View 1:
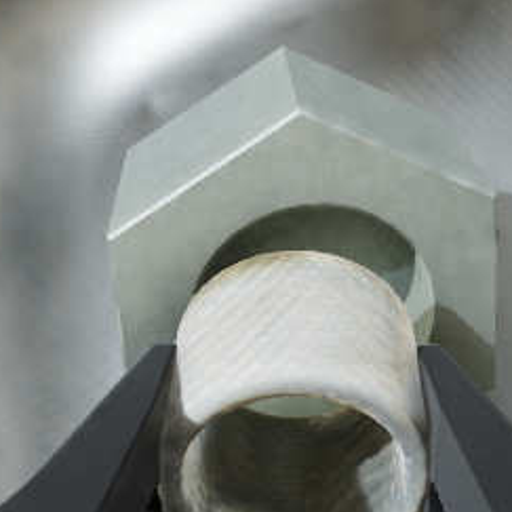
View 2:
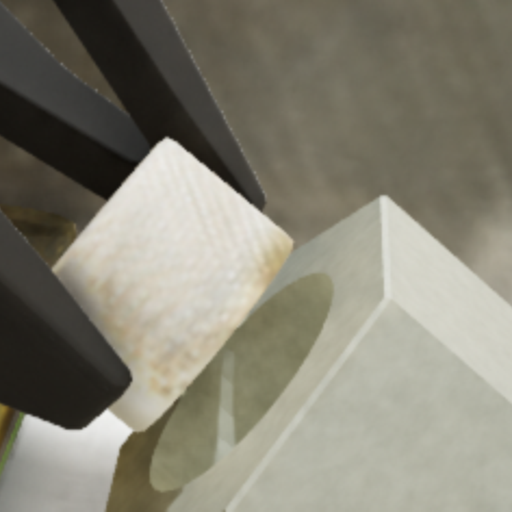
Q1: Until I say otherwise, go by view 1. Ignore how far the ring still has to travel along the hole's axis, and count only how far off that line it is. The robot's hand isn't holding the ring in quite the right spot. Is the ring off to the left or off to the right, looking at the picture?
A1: It's off to the left.
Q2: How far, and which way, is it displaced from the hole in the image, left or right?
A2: 3 mm left
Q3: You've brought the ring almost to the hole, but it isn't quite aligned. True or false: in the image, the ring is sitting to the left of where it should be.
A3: True
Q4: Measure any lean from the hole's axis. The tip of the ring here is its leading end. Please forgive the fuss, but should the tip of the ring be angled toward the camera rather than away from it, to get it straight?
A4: No
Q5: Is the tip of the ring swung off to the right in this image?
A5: Yes.
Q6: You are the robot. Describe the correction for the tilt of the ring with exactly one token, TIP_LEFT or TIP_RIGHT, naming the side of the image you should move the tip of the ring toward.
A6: TIP_LEFT
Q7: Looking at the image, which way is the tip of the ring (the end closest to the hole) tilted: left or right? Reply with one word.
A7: right
